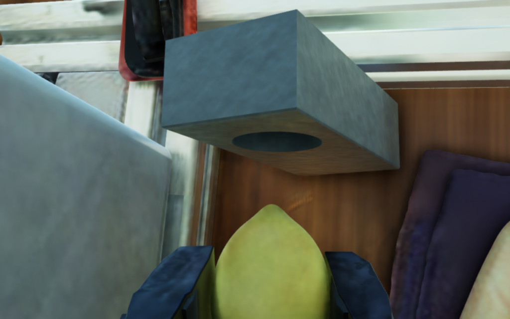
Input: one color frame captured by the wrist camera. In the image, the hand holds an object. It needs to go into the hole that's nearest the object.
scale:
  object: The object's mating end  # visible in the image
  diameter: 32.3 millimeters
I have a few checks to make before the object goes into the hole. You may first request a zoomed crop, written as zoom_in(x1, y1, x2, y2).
zoom_in(160, 59, 420, 319)
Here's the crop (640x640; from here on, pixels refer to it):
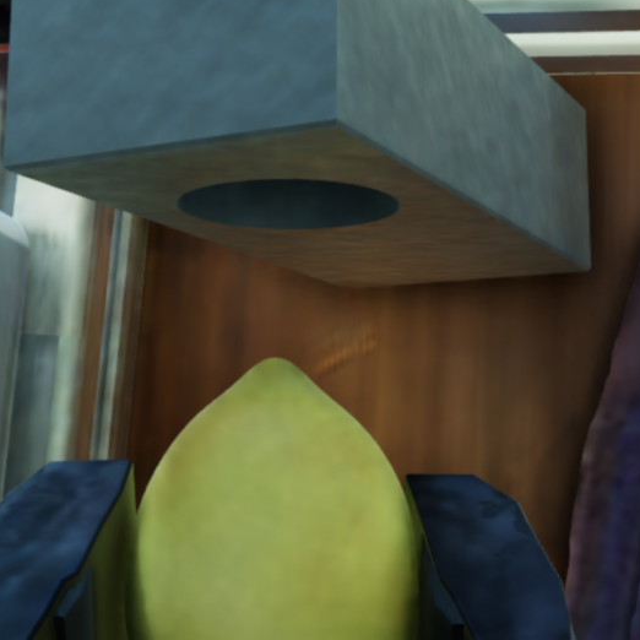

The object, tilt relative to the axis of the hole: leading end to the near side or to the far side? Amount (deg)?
Far side, 12°
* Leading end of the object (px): [275, 359]
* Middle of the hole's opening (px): [289, 206]
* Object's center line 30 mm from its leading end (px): [273, 565]
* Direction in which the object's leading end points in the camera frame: [0.02, -0.92, 0.39]
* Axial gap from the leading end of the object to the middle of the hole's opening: 23.1 mm
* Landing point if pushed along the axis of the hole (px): [277, 205]
